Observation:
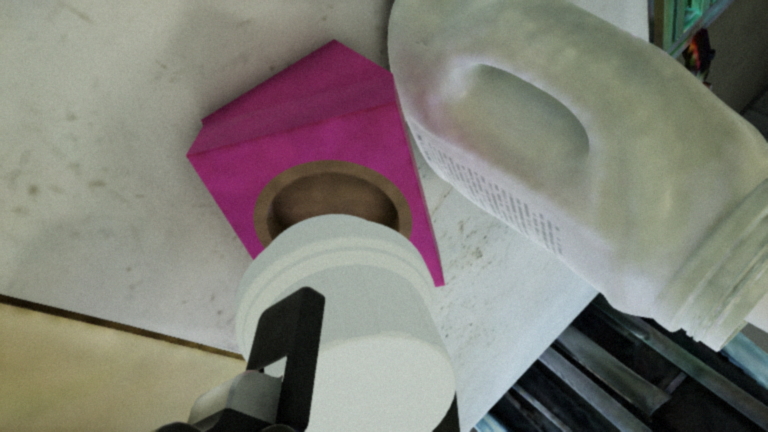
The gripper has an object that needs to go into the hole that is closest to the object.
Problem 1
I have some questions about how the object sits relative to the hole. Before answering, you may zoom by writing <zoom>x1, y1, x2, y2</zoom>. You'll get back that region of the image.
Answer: <zoom>50, 12, 470, 432</zoom>
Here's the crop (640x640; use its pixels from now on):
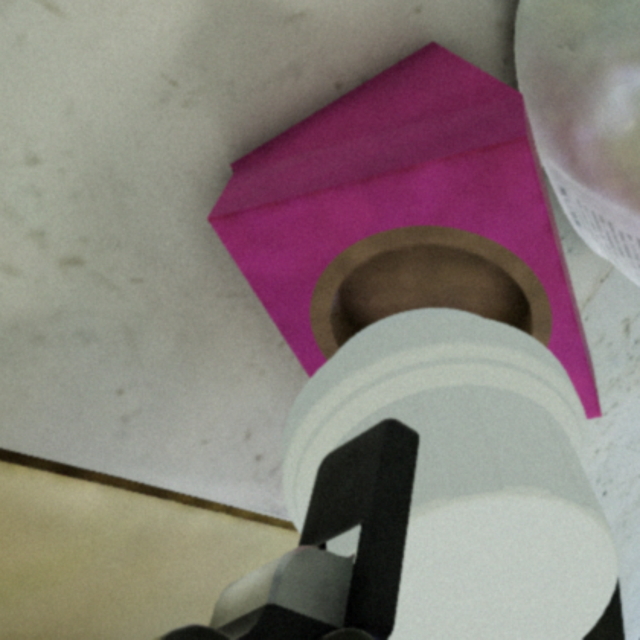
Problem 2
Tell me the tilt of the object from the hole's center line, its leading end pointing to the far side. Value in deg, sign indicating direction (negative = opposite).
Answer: 11
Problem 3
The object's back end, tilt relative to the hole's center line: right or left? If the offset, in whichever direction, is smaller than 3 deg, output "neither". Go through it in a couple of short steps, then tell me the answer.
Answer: Leading end at [426, 401]
50 mm back along its center line: [462, 547]
If it were straight, that would be at [411, 577]
The difference has a component of 47.6 px right
At about 4.81 px/mm, that's 47.6 / 4.81 = 9.9 mm
Its back end leans asin(9.9 / 50) = 11° that way, so its leading end points left
So: Right
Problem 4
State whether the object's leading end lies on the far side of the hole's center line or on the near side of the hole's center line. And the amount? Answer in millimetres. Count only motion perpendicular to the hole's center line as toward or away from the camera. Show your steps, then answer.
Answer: Leading end at [426, 401], hole at [432, 327]
Gap along the axis ≈ 30.0 mm
Pushed straight in, it lands at [433, 328]
Its miss has a component of 0.7 px to the far side
Scale that way ≈ 2.5 px/mm
Offset = 0.7 / 2.5 = 0.3 mm
So: Far side, 0.3 mm
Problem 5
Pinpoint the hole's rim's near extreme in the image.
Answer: [439, 244]
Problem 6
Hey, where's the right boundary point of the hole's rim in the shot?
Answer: [531, 335]
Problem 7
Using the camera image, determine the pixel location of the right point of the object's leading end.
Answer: [529, 397]
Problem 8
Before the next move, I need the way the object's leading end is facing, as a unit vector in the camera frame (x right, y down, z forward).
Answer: [-0.25, -0.49, 0.84]
